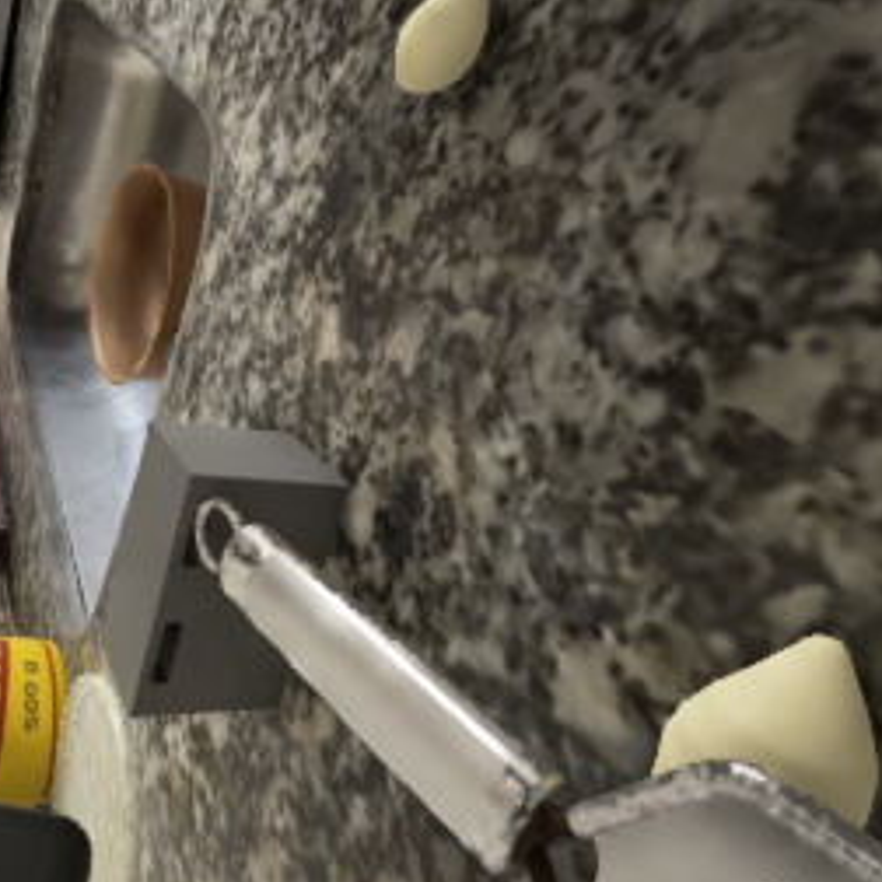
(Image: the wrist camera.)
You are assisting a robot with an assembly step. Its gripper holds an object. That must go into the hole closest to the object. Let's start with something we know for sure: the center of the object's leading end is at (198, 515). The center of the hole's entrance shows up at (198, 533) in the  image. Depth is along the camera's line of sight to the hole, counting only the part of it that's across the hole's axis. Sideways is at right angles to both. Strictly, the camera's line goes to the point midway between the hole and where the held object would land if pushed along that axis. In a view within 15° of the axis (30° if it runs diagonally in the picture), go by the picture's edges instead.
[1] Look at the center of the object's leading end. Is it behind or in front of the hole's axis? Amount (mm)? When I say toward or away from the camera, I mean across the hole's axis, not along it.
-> In front, 5.0 mm
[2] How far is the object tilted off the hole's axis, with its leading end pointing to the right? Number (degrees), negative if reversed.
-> -8
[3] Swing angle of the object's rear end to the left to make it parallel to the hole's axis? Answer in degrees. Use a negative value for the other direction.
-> +8
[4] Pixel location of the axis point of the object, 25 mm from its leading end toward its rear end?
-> (245, 559)
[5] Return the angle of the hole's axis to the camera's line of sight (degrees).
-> 36°
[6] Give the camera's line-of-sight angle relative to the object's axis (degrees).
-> 39°
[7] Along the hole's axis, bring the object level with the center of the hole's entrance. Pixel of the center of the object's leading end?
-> (198, 515)
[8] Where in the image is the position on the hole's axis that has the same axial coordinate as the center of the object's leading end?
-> (198, 533)
